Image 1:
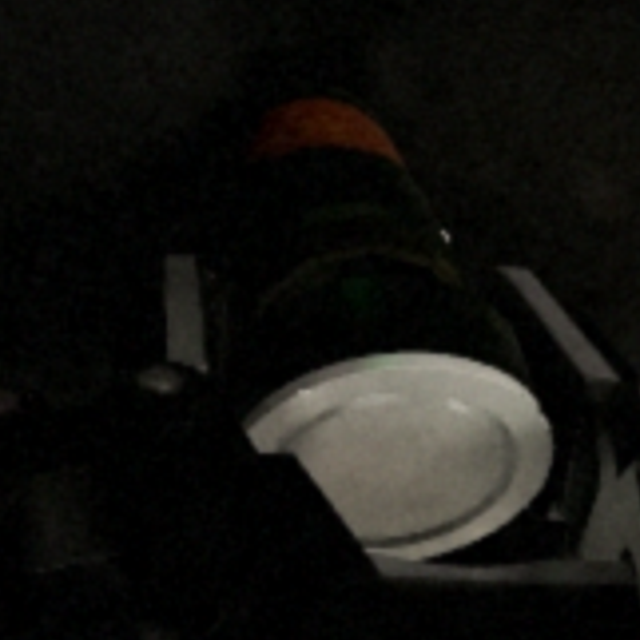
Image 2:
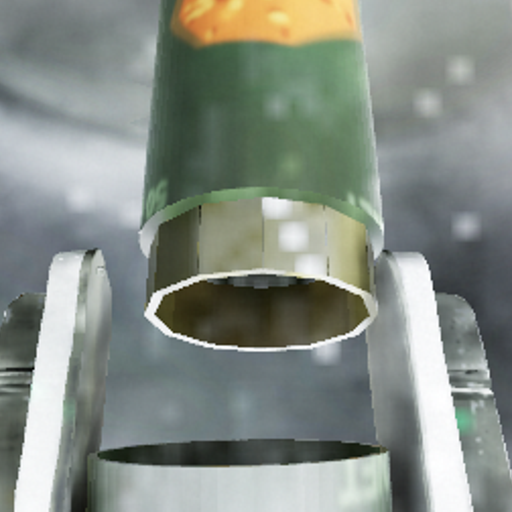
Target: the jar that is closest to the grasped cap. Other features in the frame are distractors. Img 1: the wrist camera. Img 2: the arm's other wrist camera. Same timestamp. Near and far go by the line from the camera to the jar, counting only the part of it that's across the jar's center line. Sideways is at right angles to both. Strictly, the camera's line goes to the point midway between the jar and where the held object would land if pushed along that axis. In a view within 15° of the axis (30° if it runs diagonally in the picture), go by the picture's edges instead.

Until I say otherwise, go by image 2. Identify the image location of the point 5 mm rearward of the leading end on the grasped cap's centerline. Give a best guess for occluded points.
(239, 491)

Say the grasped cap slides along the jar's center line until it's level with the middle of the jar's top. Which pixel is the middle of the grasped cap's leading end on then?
(241, 301)

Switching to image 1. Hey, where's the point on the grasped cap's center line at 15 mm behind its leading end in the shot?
(386, 478)

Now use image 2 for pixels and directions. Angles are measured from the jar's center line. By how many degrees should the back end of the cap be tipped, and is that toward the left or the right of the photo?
2°, toward the left.

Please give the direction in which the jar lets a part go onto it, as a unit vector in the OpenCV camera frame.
[0.01, -0.83, 0.56]

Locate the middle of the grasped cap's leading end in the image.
(238, 450)

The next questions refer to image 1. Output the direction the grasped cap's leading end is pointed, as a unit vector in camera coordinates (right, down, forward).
[-0.01, -0.69, 0.73]

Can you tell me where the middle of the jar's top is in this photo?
(360, 353)

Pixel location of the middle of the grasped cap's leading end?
(367, 388)

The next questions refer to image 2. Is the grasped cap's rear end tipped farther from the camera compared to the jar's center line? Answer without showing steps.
Yes

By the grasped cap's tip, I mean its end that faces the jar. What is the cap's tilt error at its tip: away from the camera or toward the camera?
The tip is off by 16° toward the camera.

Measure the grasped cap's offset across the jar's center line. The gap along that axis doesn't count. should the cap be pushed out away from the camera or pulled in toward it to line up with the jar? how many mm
pushed out away from the camera, 6.2 mm

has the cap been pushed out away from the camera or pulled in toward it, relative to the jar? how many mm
pulled in toward the camera, 6.2 mm

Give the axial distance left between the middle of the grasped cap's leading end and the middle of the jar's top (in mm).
20.7 mm

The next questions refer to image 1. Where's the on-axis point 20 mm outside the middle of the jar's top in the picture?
(384, 425)

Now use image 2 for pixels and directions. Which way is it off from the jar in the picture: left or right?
Left

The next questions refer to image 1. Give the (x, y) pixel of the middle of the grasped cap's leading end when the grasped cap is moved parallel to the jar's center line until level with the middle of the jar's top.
(344, 317)

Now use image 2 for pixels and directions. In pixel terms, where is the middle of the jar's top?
(261, 316)

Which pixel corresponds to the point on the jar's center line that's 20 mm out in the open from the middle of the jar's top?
(261, 454)
